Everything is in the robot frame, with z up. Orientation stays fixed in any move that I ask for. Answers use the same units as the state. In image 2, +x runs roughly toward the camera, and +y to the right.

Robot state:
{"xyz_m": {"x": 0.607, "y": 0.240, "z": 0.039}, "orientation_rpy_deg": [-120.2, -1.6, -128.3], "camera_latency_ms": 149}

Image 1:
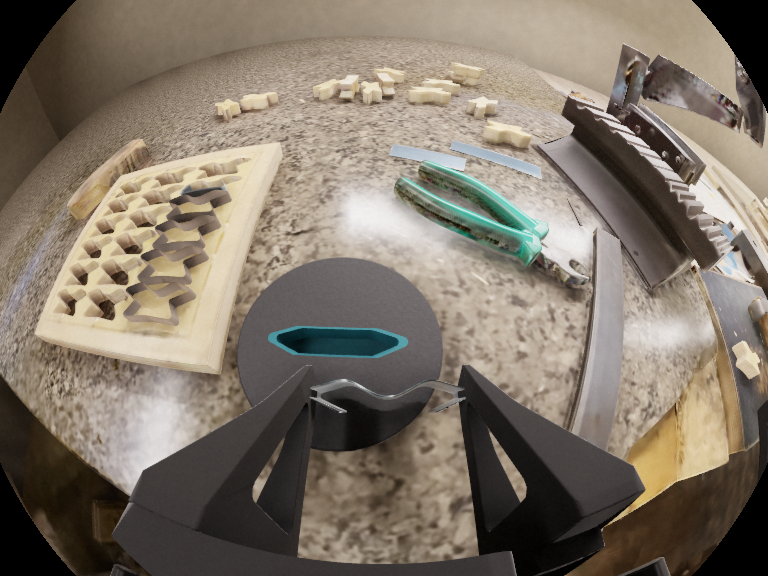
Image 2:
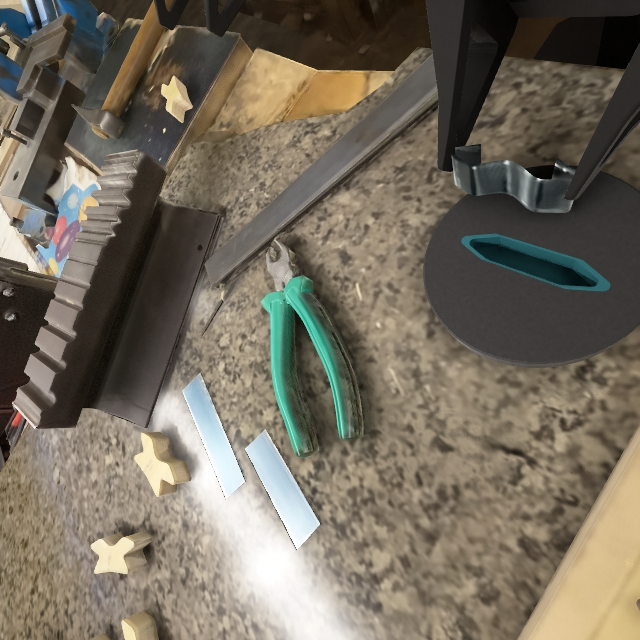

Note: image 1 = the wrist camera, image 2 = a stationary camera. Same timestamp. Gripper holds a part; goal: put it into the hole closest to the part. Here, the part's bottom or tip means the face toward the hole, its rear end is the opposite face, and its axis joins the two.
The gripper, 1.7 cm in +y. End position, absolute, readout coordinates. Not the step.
{"x": 0.607, "y": 0.257, "z": 0.039}
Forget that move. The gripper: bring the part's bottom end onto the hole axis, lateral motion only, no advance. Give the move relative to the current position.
{"x": 0.038, "y": 0.002, "z": 0.000}
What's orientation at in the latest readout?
[-120.2, -1.6, -128.3]
